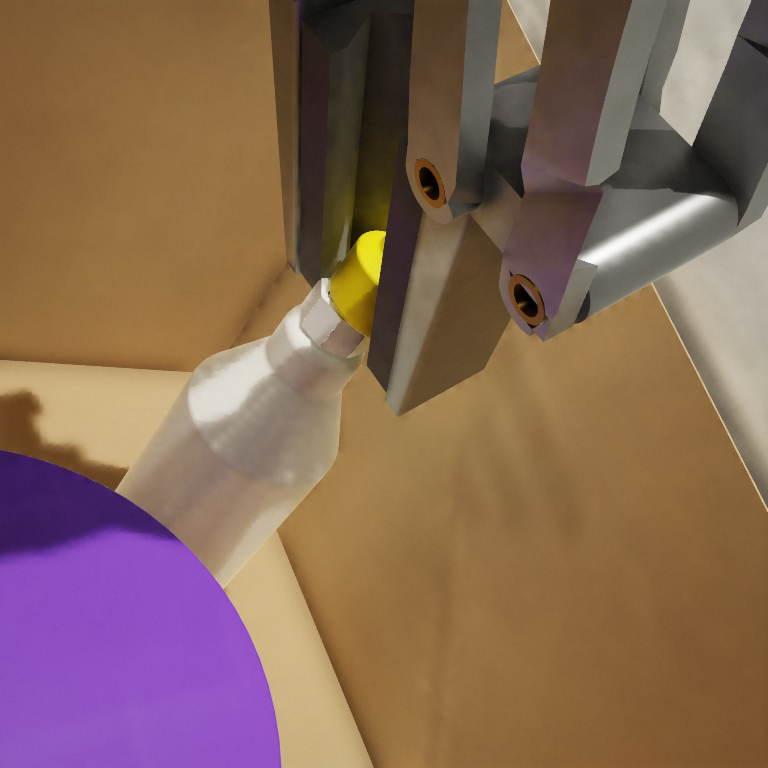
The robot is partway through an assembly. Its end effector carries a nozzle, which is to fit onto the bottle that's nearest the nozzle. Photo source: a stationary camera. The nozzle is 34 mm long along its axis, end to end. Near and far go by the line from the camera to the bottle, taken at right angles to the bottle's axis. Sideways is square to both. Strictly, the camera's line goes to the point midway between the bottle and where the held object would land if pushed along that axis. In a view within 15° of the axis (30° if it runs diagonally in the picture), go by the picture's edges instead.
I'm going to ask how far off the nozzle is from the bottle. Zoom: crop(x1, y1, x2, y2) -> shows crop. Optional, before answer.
crop(280, 220, 460, 400)
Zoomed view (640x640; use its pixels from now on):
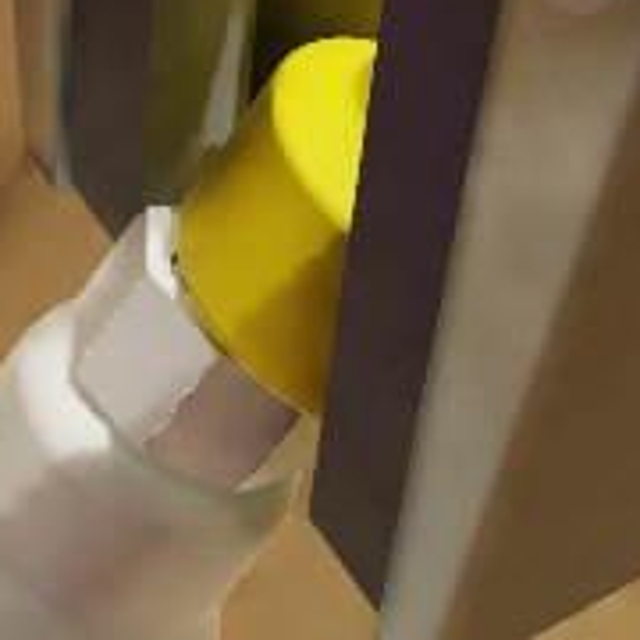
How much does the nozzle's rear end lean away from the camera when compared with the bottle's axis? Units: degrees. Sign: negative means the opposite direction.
0
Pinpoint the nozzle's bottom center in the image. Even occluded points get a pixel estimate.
(330, 314)
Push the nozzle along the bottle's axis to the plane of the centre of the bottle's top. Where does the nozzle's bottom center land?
(325, 320)
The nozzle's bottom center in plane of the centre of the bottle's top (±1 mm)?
yes
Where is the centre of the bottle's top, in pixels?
(264, 286)
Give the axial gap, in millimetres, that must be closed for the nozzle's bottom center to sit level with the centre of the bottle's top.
0 mm
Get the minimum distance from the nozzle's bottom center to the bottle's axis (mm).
4
